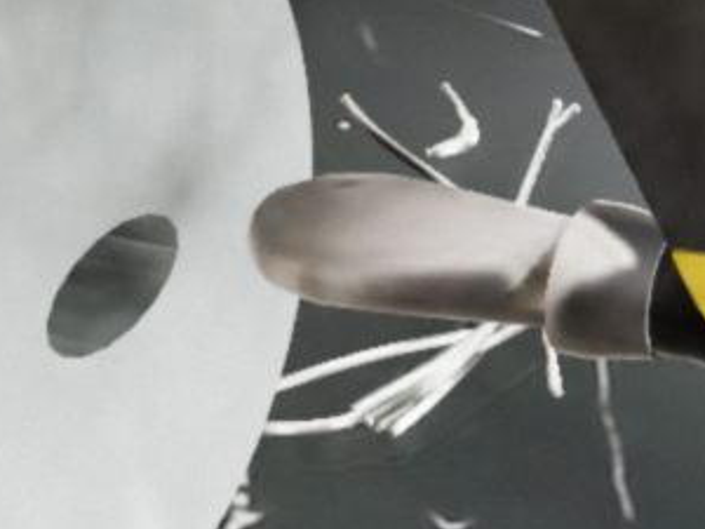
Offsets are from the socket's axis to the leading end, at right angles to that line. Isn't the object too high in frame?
Yes
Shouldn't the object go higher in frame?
No
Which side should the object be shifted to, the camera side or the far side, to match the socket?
The camera side, 6.6 mm.
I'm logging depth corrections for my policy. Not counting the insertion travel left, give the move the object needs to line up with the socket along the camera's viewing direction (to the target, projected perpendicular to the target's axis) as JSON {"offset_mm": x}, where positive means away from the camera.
{"offset_mm": -6.6}
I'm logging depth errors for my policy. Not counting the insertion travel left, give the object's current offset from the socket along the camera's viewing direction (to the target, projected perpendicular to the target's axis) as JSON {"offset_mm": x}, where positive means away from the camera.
{"offset_mm": 6.6}
